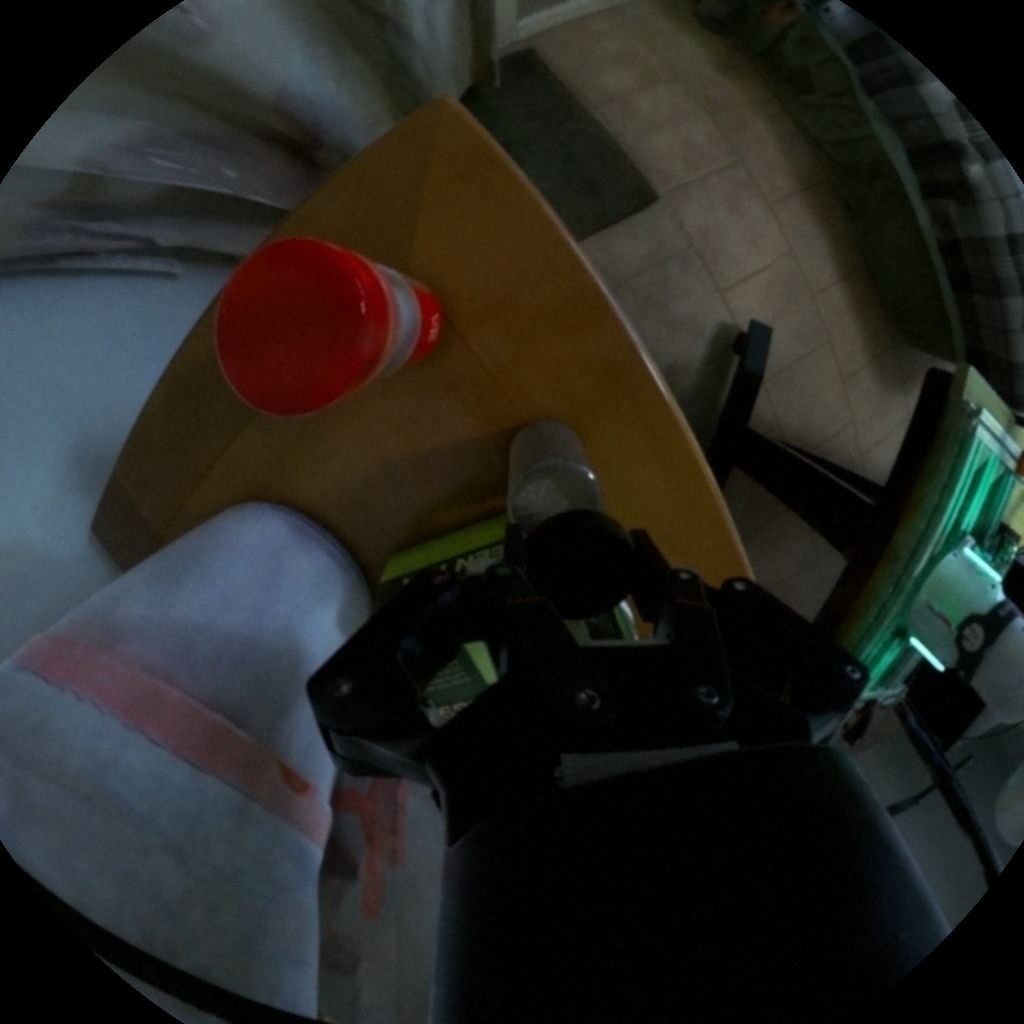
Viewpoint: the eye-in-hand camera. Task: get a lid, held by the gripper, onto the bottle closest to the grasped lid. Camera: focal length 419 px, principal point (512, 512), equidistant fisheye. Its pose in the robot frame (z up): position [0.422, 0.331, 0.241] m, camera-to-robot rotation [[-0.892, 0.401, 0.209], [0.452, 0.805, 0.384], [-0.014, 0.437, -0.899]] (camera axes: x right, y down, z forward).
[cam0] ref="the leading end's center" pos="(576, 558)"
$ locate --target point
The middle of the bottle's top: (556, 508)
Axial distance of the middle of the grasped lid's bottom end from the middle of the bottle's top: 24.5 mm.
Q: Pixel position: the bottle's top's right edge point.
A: (598, 499)
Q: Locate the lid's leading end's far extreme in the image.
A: (584, 600)
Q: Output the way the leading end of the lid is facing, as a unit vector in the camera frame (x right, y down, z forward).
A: [0.01, -0.49, 0.87]
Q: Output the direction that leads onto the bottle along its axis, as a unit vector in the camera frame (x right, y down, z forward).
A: [0.01, -0.44, 0.90]
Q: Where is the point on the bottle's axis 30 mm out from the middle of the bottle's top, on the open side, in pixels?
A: (563, 542)
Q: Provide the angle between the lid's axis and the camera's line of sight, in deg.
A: 36.6°
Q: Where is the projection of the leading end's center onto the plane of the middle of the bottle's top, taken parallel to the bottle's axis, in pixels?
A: (570, 529)
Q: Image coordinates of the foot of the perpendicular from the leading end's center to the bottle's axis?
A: (562, 535)
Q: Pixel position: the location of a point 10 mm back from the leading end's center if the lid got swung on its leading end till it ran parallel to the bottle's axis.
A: (579, 573)
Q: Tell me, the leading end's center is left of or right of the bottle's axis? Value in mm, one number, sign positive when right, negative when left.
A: 3.7
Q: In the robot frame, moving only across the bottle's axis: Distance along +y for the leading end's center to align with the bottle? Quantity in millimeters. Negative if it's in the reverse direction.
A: -12.2
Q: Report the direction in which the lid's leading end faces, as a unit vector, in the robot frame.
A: [-0.02, -0.06, -1.00]
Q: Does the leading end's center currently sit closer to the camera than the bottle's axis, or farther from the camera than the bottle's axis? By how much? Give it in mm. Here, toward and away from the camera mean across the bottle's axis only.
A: farther, 11.6 mm
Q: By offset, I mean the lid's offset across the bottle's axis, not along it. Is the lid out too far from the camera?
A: Yes
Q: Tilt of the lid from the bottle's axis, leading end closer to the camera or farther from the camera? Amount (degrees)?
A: closer, 3.4°
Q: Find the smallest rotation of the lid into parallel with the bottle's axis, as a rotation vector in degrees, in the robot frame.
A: [3, -1, 0]
